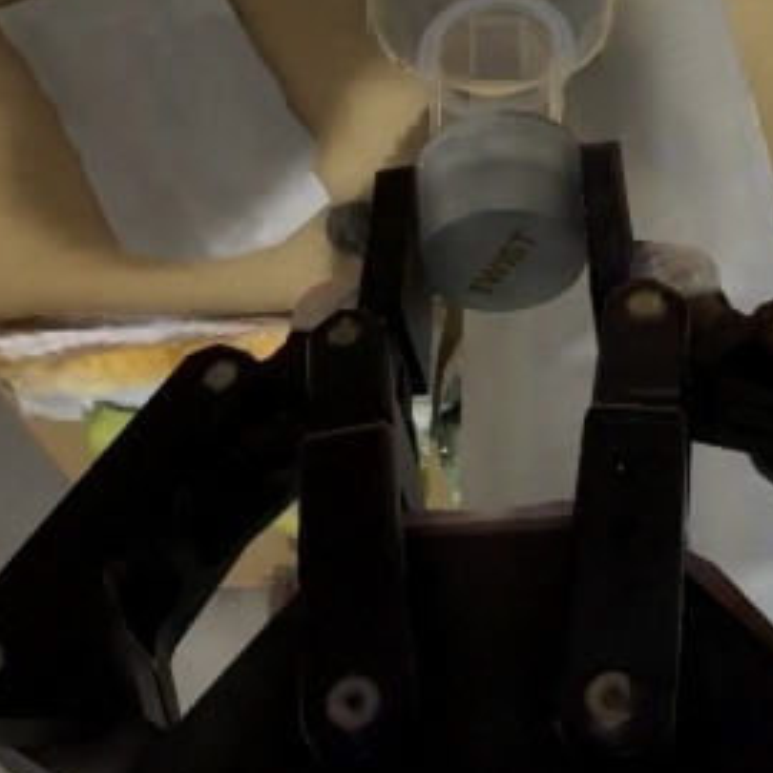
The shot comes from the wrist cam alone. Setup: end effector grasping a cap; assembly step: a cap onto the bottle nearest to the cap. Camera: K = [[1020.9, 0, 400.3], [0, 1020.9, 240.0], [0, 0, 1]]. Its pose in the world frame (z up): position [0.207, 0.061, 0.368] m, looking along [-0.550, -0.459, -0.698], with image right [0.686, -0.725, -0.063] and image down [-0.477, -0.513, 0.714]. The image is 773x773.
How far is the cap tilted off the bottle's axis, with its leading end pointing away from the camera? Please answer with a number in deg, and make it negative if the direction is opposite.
-5
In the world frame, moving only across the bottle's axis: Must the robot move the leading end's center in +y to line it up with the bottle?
Yes
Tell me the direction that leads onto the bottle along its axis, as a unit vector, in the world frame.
[0.00, 0.00, -1.00]
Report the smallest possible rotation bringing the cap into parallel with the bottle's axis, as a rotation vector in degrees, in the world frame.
[-4, 2, 0]
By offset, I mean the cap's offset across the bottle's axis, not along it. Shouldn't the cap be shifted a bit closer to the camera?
Yes
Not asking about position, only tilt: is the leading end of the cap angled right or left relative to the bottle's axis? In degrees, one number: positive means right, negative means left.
-1
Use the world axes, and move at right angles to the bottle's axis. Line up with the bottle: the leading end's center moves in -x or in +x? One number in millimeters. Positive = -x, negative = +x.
-1.2
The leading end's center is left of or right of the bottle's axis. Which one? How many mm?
Right, 0.5 mm
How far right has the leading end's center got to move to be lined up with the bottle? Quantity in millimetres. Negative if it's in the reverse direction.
-0.5
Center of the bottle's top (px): (495, 123)
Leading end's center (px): (499, 172)
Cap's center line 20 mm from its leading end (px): (502, 257)
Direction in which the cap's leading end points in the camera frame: [0.03, -0.77, 0.64]
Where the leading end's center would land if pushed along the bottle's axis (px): (498, 132)
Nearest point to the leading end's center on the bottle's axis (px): (496, 163)
